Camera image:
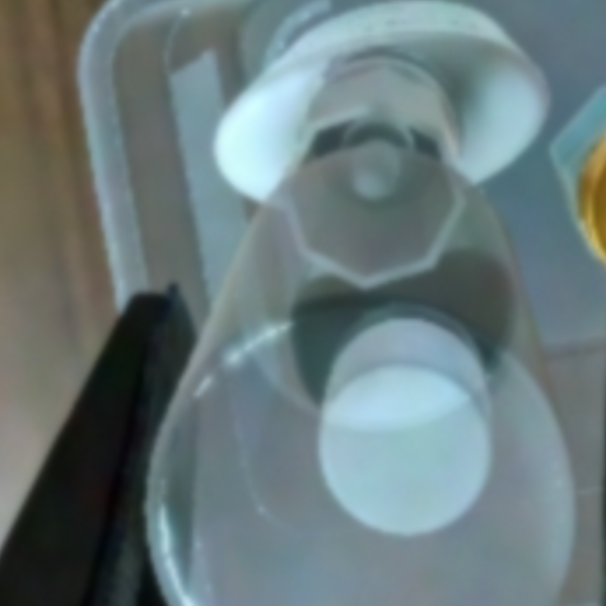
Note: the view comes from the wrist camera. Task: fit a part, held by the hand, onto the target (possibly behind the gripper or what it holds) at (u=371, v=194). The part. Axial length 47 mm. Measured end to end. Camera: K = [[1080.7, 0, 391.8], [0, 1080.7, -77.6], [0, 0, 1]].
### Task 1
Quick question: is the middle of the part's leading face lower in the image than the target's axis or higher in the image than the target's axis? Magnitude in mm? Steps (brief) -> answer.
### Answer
Leading end at [377, 287], target at [371, 194]
Gap along the axis ≈ 29.3 mm
Pushed straight on, it lands at [383, 215]
Its miss has a component of 21.1 px toward the bottom of the picture
Scale that way ≈ 7.25 px/mm
Offset = 21.1 / 7.25 = 2.9 mm
So: Lower, 2.9 mm

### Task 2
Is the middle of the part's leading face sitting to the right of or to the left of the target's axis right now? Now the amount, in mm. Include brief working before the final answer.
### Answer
Leading end at [377, 287], target at [371, 194]
Gap along the axis ≈ 29.3 mm
Pushed straight on, it lands at [383, 215]
Its miss has a component of 12.0 px to the right
Scale that way ≈ 7.25 px/mm
Offset = 12.0 / 7.25 = 1.7 mm
So: Right, 1.7 mm

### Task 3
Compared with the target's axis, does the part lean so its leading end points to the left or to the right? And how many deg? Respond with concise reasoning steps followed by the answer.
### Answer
Leading end at [377, 287]
30 mm back along its center line: [368, 409]
If it were straight, that would be at [366, 409]
The difference has a component of 1.5 px to the right
At about 12.05 px/mm, that's 1.5 / 12.05 = 0.1 mm
Its rear end leans asin(0.1 / 30) = 0° that way
So: 0°

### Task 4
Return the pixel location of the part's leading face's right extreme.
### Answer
[520, 288]

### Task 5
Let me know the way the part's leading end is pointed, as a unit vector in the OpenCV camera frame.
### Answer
[0.01, 0.00, 1.00]
